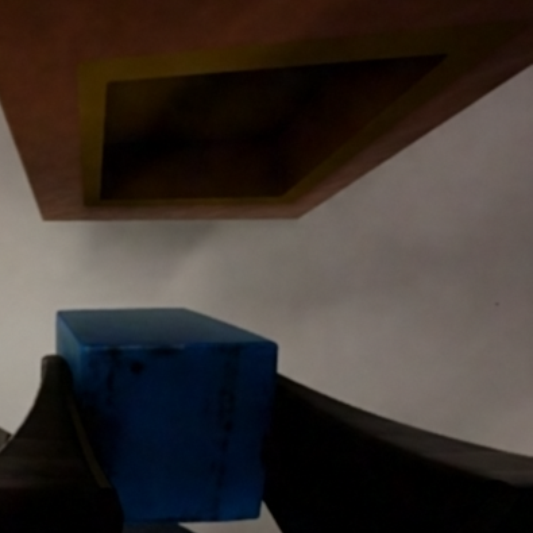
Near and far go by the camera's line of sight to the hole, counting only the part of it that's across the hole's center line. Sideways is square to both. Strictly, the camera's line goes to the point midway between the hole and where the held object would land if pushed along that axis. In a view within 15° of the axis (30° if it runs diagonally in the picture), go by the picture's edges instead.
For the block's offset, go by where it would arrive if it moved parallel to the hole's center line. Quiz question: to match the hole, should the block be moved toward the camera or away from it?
Toward it

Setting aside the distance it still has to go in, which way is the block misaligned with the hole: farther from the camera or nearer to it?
Farther

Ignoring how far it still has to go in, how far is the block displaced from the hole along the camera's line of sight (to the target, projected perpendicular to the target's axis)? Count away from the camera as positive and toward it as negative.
+25.5 mm

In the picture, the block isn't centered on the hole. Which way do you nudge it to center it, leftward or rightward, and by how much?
Rightward, 16.6 mm

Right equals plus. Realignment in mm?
16.6 mm

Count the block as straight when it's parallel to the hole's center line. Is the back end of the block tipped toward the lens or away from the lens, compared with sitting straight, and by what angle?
Away from the lens, 17°

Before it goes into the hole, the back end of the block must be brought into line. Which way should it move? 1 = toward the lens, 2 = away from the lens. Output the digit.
1

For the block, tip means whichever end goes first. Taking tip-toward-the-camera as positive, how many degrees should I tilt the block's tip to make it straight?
-17 degrees

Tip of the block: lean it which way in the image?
Left

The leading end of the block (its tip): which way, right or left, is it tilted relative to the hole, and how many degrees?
Right, 2°

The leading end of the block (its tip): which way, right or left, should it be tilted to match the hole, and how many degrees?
Left, 2°
